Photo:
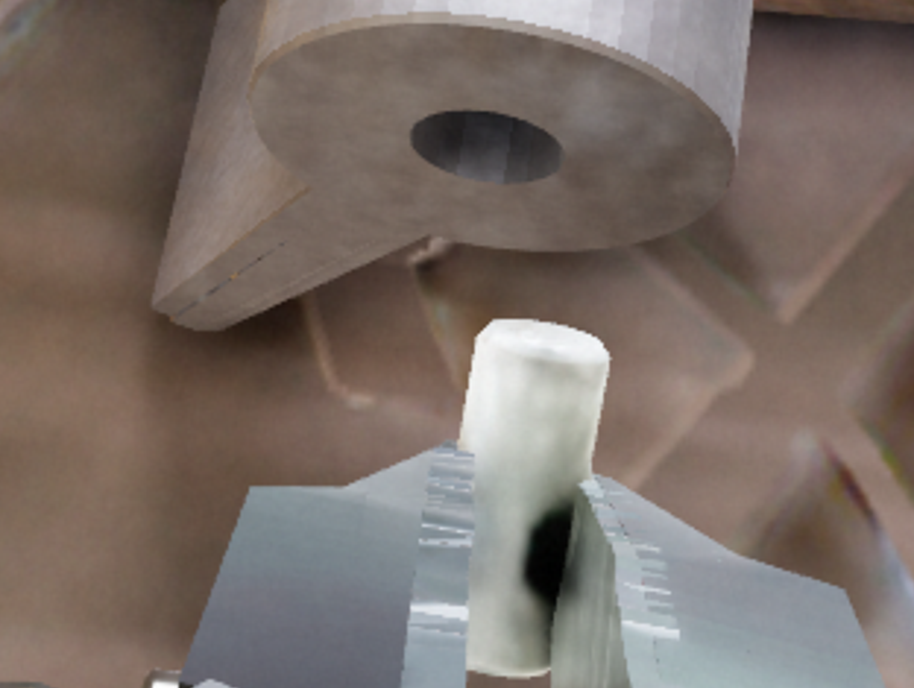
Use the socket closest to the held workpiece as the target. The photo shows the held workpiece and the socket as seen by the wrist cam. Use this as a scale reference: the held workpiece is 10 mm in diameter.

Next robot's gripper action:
Swing the held workpiece's rear end 34° toward the camera, pivoting on its leading end. Shift the held workpiece 6.0 mm left and 6.4 mm away from the camera. Then push it straight in.
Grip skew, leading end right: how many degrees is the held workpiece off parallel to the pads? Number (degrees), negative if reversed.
0
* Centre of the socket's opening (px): [486, 147]
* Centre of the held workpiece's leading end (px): [546, 334]
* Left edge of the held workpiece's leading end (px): [479, 322]
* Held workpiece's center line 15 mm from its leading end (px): [507, 547]
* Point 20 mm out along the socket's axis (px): [444, 404]
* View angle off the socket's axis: 63°
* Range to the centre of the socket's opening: 15.7 cm
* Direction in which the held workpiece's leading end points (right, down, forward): [0.16, -0.98, -0.15]
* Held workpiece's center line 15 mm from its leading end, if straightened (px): [514, 550]
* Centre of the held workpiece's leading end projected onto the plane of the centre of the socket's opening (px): [576, 120]
